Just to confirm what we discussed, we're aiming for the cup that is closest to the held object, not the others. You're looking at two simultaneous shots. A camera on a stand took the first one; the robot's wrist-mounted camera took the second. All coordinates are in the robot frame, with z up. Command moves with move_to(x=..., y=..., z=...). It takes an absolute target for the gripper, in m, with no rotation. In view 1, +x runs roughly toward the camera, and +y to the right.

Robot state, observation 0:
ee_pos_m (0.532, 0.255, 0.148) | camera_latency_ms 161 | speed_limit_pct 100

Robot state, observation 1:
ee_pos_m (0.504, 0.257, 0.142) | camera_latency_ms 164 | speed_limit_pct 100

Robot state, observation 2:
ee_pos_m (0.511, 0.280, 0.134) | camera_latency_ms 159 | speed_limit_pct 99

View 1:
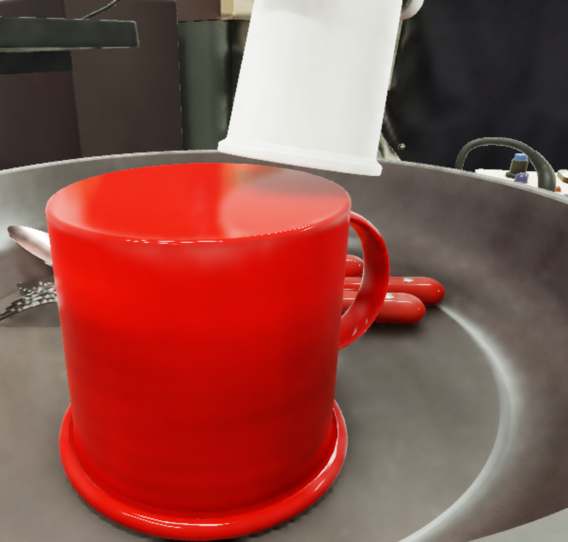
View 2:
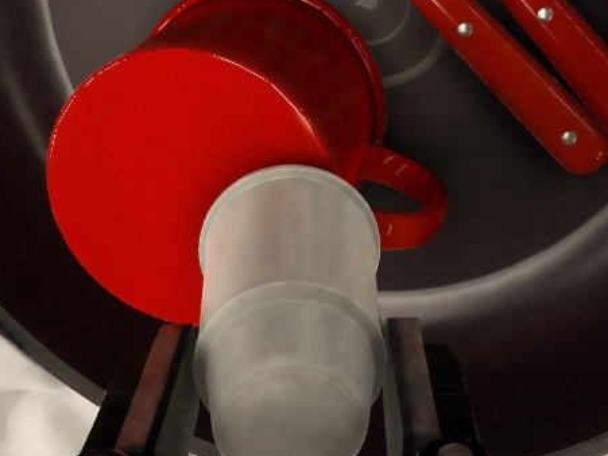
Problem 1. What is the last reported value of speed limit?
99%

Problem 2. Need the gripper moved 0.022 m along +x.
move_to(x=0.533, y=0.280, z=0.134)

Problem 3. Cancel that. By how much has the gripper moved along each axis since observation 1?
(0.007, 0.023, -0.008)
